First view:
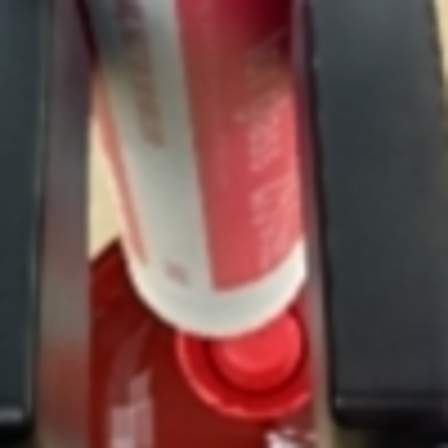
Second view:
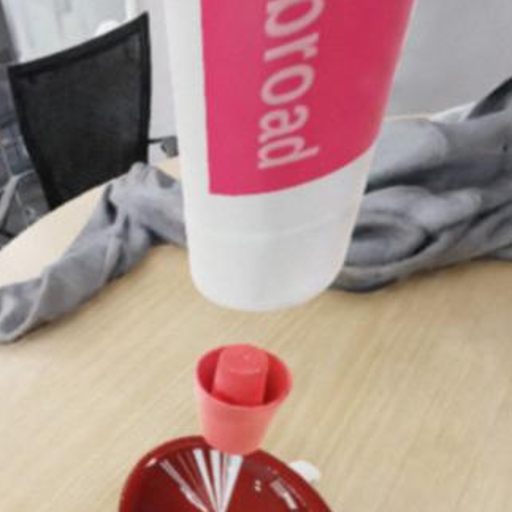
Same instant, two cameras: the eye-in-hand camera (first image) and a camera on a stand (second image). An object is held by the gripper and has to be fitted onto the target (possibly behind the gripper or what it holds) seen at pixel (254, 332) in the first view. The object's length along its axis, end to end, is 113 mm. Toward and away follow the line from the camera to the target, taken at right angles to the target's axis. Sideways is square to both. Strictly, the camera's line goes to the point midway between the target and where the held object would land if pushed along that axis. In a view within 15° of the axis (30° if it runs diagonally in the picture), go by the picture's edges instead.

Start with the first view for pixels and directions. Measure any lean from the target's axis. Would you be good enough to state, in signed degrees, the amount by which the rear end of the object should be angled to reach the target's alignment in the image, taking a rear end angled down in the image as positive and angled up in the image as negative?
+8°

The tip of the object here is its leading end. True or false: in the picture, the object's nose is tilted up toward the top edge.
False

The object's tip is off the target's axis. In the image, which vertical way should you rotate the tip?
Up

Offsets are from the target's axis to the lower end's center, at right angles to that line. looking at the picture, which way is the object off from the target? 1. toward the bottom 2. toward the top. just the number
2

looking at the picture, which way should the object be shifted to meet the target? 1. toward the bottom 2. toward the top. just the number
1

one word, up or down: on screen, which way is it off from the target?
up

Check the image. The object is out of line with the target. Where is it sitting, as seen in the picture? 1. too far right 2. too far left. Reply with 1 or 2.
2

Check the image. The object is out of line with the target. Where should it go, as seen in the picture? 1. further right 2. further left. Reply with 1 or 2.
1

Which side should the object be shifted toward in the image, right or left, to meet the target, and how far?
Right, 3.5 mm
